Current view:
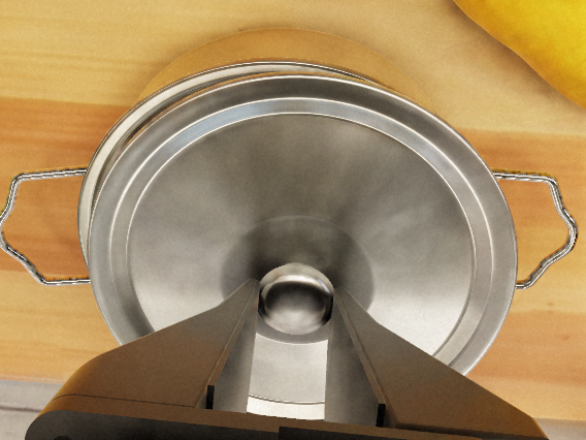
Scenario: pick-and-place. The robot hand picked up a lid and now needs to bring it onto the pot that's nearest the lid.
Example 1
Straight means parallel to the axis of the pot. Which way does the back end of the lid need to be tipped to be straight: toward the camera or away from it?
The back end needs to be tipped away from the camera.
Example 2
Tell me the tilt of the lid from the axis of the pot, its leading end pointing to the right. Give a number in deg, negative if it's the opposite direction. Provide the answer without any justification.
+1
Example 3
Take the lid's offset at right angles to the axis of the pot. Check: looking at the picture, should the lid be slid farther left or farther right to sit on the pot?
Farther left
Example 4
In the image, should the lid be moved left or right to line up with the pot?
Left
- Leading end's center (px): [297, 273]
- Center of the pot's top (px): [277, 249]
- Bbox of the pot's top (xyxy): [77, 59, 485, 389]
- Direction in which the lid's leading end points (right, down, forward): [0.09, -0.53, 0.85]
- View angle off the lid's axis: 34°
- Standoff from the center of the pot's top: 8.6 mm
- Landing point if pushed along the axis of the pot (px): [298, 250]
